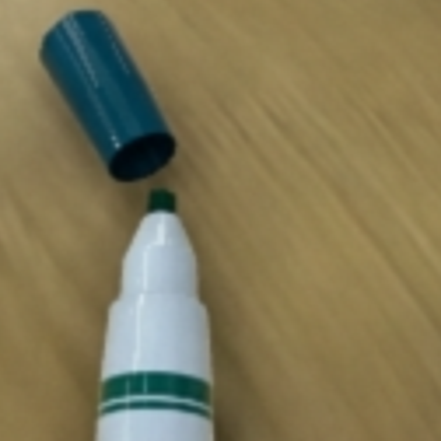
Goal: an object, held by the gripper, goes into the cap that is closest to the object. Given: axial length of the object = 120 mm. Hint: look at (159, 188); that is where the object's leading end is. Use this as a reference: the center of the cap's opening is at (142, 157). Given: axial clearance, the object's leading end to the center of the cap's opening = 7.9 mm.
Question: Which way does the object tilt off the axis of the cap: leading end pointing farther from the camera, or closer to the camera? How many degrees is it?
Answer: 8 degrees farther

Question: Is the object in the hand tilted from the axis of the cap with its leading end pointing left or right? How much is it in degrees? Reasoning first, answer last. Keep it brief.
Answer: Leading end at (159, 188)
30 mm back along its center line: (154, 346)
If it were straight, that would be at (236, 331)
The difference has a component of 78.7 px left
At about 6.3 px/mm, that's 78.7 / 6.3 = 12.5 mm
Its rear end leans asin(12.5 / 30) = 25° that way, so its leading end points right
Answer: 25 degrees right
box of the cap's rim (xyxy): [110, 133, 175, 180]
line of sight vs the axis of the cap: 56 degrees
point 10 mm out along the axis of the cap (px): (165, 198)
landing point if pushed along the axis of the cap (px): (142, 156)
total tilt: 26 degrees
